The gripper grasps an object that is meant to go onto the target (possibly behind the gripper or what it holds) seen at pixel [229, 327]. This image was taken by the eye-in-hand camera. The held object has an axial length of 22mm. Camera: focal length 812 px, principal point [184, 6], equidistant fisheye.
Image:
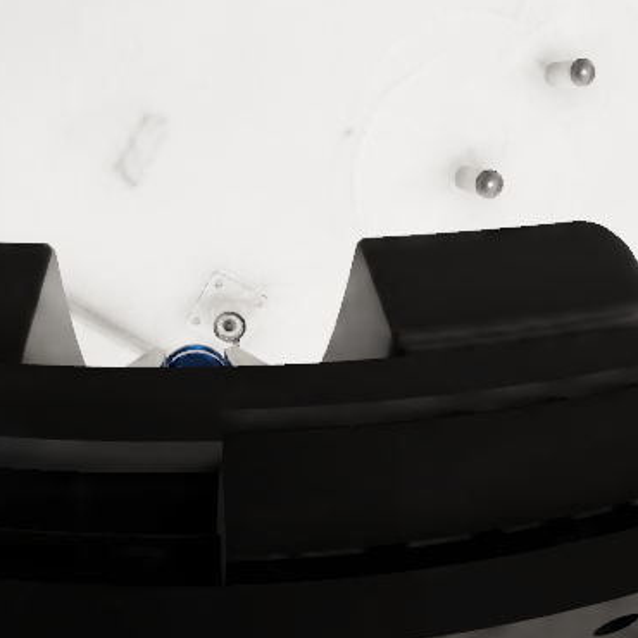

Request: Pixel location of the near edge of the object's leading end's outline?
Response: [192, 343]

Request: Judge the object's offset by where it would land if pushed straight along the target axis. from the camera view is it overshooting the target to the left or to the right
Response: to the left

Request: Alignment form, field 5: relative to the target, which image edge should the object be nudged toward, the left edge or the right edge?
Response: Right edge

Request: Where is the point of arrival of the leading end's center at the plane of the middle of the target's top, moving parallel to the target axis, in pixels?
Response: [194, 329]

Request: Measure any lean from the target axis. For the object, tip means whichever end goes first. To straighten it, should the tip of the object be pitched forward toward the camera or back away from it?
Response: The tip should be pitched forward toward the camera.

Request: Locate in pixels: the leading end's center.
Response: [195, 376]

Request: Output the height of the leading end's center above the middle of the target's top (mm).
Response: 36.8 mm

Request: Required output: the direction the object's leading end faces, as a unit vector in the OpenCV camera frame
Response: [0.00, 0.33, 0.95]

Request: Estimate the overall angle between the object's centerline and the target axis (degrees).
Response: 12°
